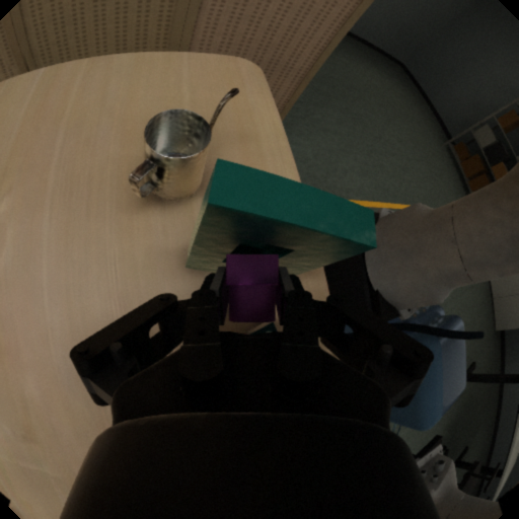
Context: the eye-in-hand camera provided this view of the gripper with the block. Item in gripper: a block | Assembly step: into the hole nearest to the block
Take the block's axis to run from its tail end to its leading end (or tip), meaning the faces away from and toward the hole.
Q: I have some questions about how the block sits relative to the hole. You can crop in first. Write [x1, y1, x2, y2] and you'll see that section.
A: [170, 180, 340, 350]
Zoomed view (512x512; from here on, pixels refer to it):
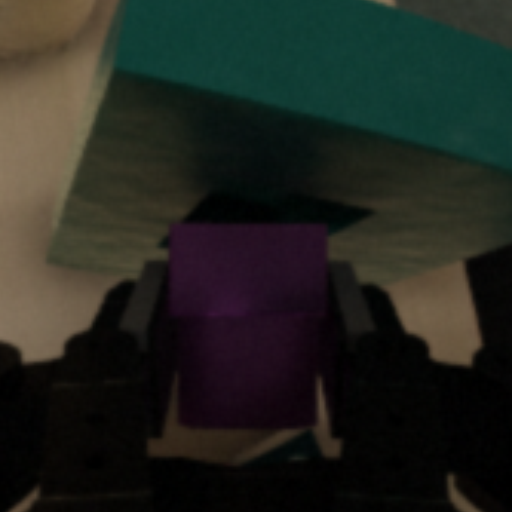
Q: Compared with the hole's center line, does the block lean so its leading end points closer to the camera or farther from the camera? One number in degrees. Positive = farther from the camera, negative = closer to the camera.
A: -5.3
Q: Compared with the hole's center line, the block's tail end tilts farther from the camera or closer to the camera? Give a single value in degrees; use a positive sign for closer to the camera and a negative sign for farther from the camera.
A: -5.3
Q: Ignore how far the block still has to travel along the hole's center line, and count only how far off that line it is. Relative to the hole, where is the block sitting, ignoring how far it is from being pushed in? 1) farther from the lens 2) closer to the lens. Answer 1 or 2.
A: 2
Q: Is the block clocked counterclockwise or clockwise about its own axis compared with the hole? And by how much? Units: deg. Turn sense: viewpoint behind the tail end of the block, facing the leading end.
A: 19.0 degrees counterclockwise
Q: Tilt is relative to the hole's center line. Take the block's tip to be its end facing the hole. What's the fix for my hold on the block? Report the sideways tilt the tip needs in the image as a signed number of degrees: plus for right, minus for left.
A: 5.6°
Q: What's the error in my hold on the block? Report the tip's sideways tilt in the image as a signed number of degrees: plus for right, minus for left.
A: -5.6°
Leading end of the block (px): [248, 249]
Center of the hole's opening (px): [251, 231]
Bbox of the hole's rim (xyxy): [154, 178, 378, 267]
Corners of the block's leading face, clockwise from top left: [168, 222], [327, 223], [303, 267], [193, 266]
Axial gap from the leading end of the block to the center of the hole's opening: 7.7 mm
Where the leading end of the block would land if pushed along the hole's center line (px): [251, 217]
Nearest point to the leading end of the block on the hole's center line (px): [248, 261]
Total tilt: 7.7 degrees
